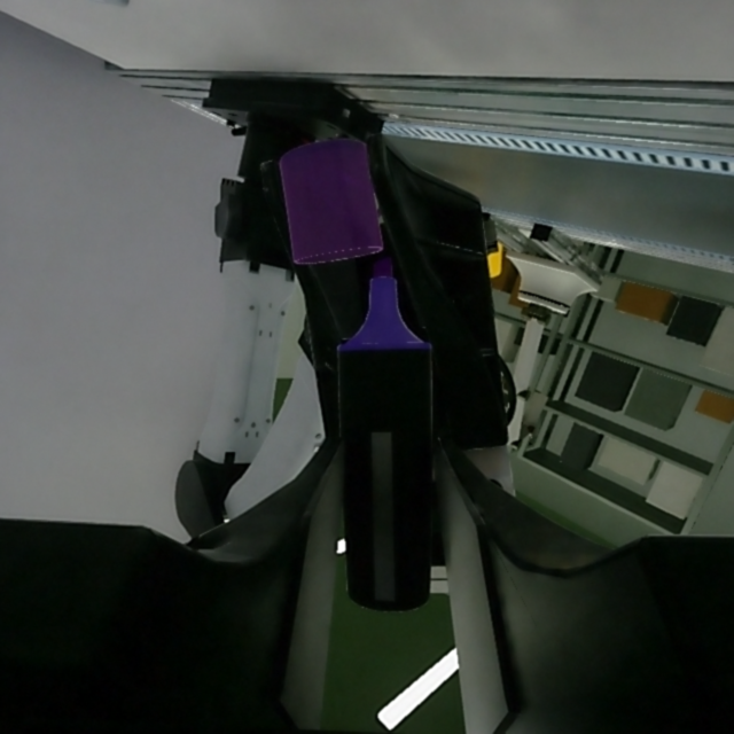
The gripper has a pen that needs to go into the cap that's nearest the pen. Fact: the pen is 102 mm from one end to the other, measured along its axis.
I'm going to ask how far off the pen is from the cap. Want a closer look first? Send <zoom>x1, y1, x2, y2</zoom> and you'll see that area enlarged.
<zoom>210, 150, 460, 400</zoom>
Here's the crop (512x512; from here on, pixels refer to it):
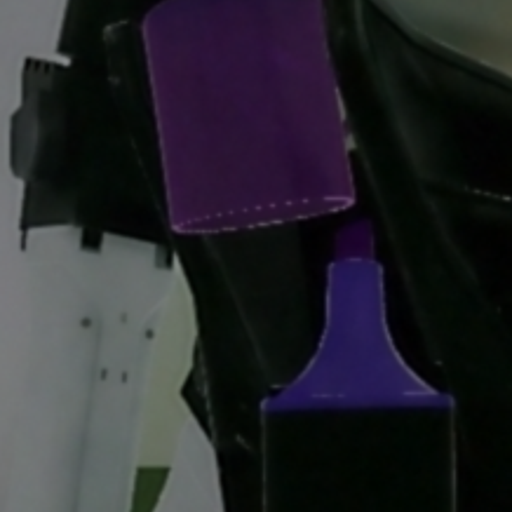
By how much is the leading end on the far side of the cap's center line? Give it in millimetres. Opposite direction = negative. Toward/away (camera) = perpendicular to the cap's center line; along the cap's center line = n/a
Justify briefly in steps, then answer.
Leading end at (354, 219), cap at (263, 216)
Gap along the axis ≈ 2.5 mm
Pushed straight in, it lands at (352, 201)
Its miss has a component of 0.9 px nearer to the camera
Scale that way ≈ 1.09 px/mm
Offset = 0.9 / 1.09 = 0.8 mm
Final answer: -0.8
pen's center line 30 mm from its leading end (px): (358, 426)
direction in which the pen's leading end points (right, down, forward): [-0.02, -1.00, 0.02]
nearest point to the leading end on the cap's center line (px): (266, 233)
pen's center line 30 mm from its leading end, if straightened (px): (384, 424)
